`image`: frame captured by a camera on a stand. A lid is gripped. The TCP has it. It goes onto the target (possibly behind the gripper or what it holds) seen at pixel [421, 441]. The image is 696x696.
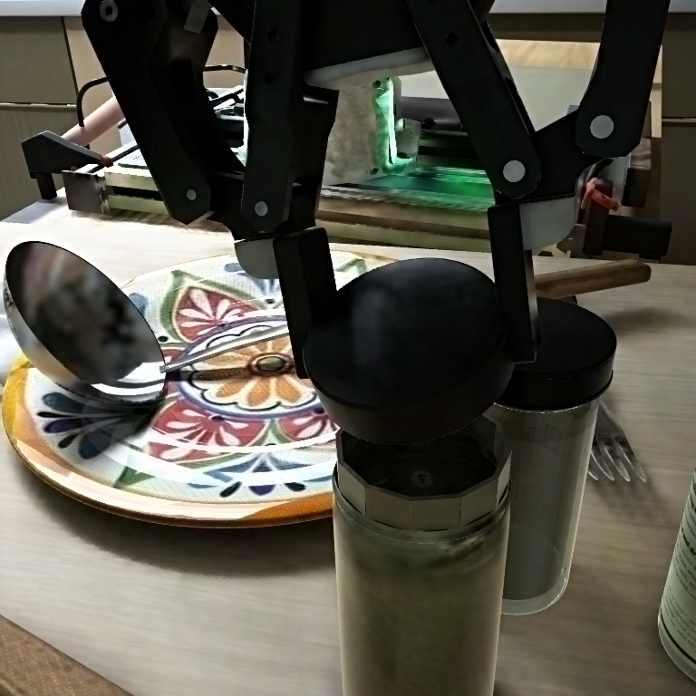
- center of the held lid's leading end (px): [414, 362]
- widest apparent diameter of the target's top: 174 px
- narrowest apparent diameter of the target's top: 107 px
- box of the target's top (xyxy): [335, 393, 509, 500]
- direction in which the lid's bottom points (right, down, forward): [0.30, 0.67, 0.68]
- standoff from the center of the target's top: 19.1 mm
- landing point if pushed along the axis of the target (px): [413, 424]
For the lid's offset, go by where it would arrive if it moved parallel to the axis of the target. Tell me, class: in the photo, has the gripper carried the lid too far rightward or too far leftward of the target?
It has carried it too far leftward.
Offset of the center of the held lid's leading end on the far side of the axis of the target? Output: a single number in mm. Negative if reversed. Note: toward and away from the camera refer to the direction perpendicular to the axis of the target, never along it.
7.6
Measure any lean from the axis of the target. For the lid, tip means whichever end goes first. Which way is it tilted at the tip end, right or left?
right
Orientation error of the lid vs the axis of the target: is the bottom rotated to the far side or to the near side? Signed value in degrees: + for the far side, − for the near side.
16
